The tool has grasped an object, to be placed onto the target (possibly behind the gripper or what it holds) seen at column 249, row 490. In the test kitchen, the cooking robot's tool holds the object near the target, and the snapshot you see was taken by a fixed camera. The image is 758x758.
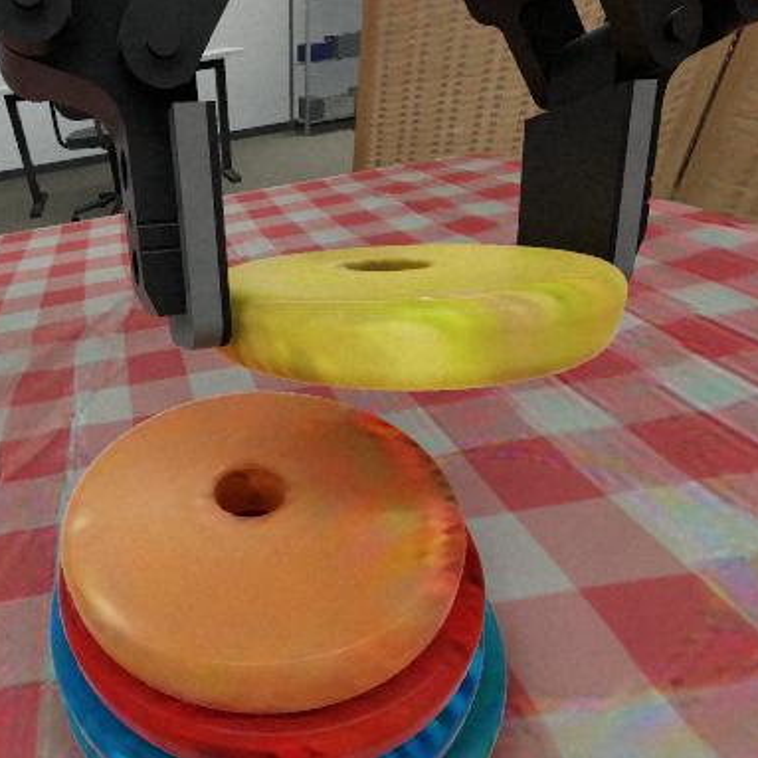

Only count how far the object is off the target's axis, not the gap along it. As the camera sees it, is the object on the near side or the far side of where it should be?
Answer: the far side

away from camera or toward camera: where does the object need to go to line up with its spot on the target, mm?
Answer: toward camera, 23 mm

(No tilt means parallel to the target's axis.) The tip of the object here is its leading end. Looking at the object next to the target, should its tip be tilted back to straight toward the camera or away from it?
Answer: Its tip should be tilted back away from the camera.

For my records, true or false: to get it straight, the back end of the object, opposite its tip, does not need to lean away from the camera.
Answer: True

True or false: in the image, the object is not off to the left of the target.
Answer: True

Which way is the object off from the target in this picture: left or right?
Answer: right

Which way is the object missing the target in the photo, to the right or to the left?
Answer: It's missing it to the right.
